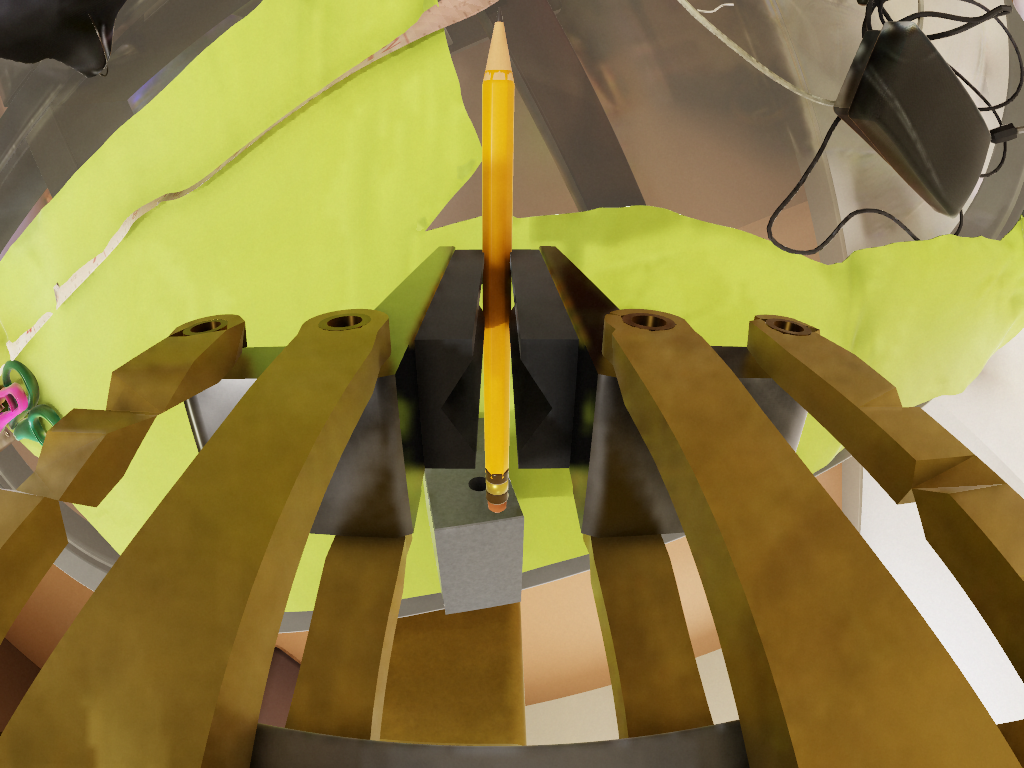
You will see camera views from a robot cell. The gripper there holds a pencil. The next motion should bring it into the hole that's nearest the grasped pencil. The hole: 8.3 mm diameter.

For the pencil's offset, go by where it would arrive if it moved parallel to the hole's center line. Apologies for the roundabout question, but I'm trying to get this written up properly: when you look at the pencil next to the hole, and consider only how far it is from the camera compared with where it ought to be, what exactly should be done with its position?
Move it farther from the camera

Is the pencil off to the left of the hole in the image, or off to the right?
It's off to the right.
